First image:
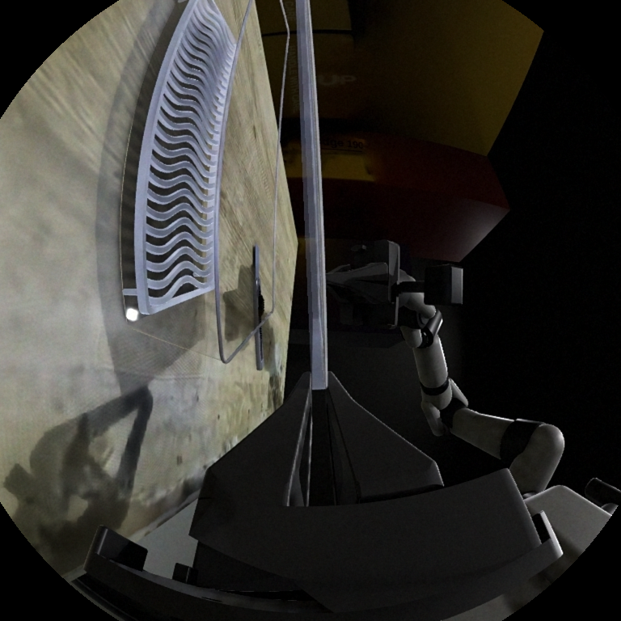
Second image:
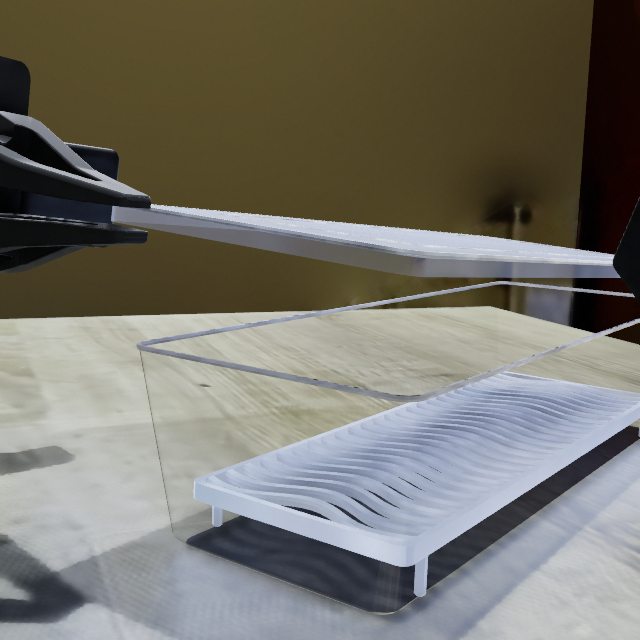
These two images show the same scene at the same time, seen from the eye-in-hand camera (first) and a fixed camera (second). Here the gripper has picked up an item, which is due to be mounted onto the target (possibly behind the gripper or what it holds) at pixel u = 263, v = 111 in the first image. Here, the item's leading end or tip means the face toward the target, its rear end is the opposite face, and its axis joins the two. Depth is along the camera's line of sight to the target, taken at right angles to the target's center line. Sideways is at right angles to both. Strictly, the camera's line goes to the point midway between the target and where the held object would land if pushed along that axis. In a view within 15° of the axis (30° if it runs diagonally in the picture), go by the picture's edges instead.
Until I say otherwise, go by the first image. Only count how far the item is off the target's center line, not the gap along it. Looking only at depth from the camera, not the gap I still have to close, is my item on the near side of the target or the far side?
It's on the near side.
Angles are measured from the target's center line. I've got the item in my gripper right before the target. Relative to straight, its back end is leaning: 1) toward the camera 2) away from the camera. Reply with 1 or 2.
2
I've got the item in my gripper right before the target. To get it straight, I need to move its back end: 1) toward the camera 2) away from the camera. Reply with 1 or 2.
1
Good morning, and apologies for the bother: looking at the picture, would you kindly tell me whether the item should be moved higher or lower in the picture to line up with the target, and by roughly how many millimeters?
Lower, by 1.3 mm
